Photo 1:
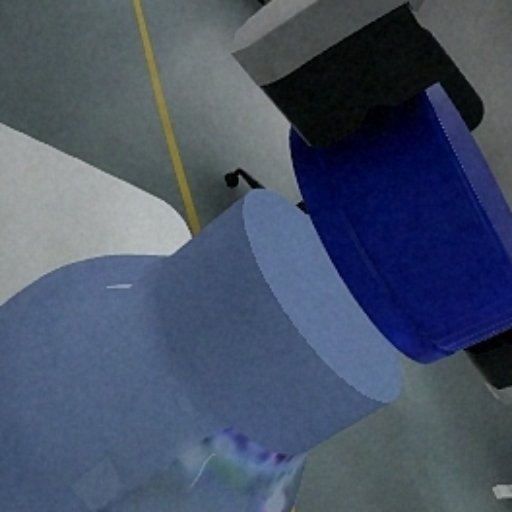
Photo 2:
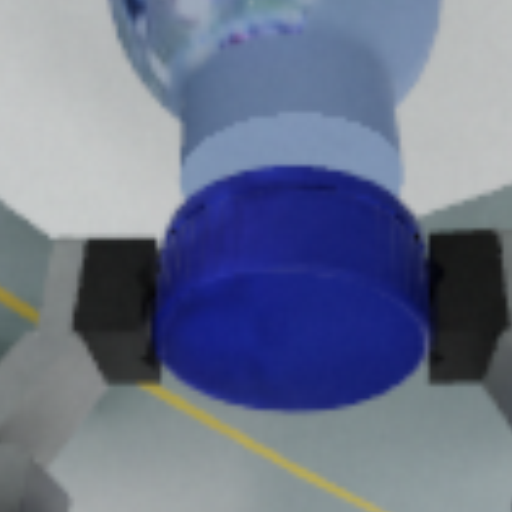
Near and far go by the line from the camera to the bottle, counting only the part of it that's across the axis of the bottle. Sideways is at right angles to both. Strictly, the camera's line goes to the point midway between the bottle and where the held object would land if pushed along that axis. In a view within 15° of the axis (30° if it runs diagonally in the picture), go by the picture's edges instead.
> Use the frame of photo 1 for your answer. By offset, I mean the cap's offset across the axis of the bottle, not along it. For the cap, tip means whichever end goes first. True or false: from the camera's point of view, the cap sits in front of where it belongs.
False
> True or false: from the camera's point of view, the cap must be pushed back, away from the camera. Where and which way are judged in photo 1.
False
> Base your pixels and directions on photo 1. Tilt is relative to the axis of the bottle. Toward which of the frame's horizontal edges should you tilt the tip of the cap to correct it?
Toward the bottom edge
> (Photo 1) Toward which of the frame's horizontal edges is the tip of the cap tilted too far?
Toward the top edge
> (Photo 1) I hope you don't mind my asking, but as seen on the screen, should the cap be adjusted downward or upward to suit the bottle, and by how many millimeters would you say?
Downward, 3.1 mm
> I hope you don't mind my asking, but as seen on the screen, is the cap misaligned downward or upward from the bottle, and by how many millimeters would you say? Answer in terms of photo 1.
Upward, 3.1 mm
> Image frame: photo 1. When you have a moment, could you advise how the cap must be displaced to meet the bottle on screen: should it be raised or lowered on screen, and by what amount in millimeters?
Lowered, 3.1 mm
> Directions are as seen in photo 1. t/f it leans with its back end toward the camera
true
